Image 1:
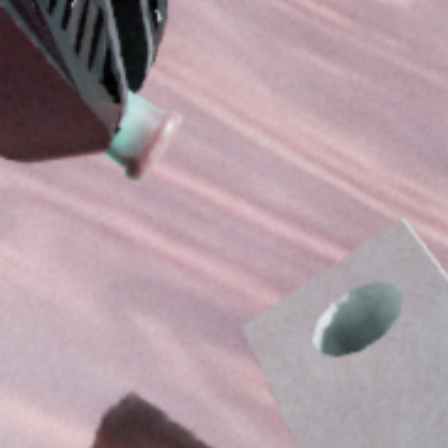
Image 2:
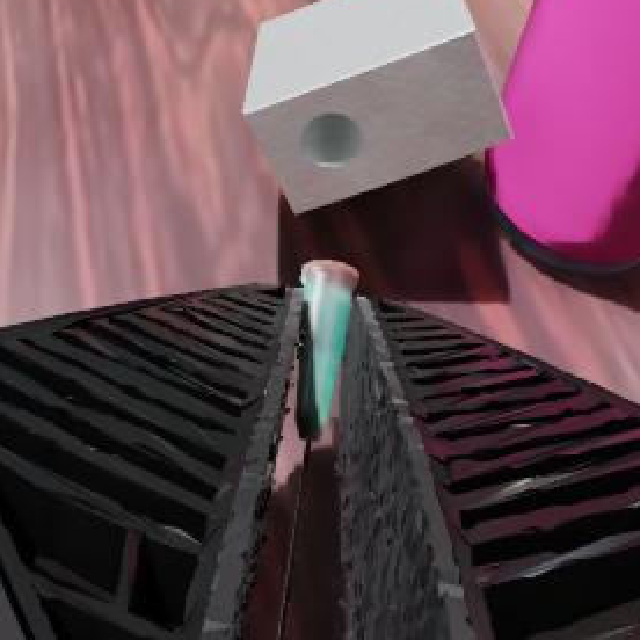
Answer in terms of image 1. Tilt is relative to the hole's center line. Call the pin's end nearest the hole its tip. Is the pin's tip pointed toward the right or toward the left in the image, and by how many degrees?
Toward the right, 19.0°
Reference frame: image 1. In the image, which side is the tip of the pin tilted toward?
Right
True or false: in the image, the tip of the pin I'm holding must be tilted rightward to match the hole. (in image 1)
False
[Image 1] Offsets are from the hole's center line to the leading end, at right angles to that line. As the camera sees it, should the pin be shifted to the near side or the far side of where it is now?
the near side
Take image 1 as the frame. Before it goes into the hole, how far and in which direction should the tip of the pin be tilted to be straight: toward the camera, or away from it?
17.7° away from the camera
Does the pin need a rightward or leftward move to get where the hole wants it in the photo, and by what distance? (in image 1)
Rightward, 4.7 mm
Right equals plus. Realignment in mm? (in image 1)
4.7 mm
